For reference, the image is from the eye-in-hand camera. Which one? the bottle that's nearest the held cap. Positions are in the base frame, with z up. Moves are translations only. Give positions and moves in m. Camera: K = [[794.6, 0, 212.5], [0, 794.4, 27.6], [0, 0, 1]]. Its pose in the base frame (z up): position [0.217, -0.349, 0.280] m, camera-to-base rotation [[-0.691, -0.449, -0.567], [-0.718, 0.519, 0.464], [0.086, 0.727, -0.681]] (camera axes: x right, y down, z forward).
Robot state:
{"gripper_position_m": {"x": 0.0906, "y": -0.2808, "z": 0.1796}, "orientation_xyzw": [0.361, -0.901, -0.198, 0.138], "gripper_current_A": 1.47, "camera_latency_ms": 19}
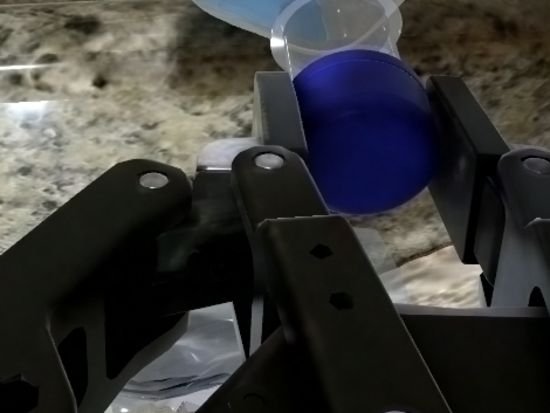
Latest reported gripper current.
1.47 A
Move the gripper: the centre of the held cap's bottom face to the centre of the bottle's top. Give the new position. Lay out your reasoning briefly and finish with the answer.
Now at {"x": 0.0906, "y": -0.2808, "z": 0.1796}
Move by {"x": -0.0002, "y": -0.0001, "z": -0.0072}
x: 0.0906 - 0.0002 = 0.0904
y: -0.2808 - 0.0001 = -0.2809
z: 0.1796 - 0.0072 = 0.1724
Answer: {"x": 0.0904, "y": -0.2809, "z": 0.1724}
